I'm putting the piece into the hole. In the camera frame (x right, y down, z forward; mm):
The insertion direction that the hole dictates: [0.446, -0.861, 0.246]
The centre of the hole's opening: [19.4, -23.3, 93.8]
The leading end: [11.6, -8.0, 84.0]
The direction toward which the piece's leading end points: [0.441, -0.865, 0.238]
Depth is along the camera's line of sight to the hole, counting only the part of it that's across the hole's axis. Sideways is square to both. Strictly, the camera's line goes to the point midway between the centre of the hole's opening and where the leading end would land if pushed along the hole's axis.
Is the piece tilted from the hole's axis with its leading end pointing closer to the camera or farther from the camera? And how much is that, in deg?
0 degrees

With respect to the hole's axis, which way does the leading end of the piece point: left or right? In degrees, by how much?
0 degrees

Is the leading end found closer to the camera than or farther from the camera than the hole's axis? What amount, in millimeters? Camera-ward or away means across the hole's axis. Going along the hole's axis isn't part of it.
closer, 5.3 mm

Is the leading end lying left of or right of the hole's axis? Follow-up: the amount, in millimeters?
right, 0.5 mm
